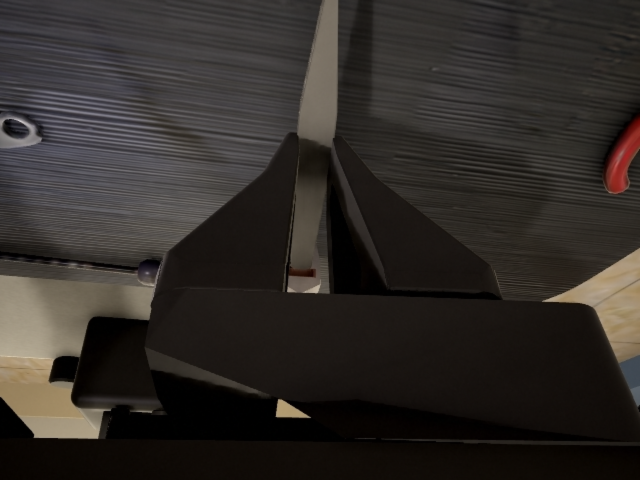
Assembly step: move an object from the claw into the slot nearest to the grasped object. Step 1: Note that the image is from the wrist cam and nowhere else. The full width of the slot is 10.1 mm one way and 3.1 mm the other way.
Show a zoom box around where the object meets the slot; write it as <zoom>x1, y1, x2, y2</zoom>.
<zoom>250, 200, 350, 300</zoom>
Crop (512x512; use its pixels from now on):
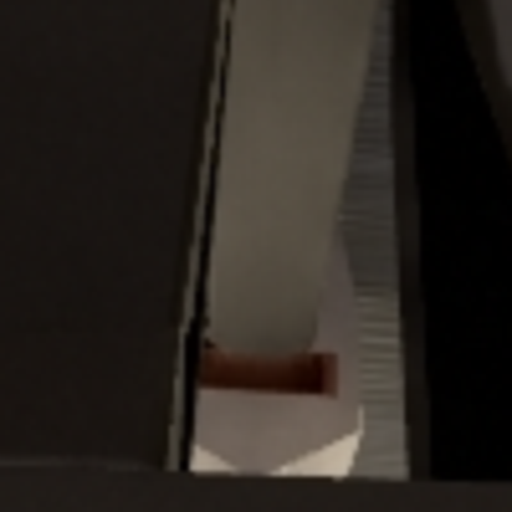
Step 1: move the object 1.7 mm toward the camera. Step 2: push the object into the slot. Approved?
Not yet. Swing the object's tail end 5° right and 8° toward the camera, pivoting on its leading end. Then make that move, and slide it straight in.
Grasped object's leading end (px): [259, 345]
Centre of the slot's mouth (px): [257, 369]
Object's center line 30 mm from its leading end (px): [288, 71]
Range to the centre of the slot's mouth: 19.3 cm
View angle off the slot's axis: 27°
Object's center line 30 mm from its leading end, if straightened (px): [316, 134]
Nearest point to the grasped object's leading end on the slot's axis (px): [258, 366]
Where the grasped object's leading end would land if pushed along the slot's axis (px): [258, 349]
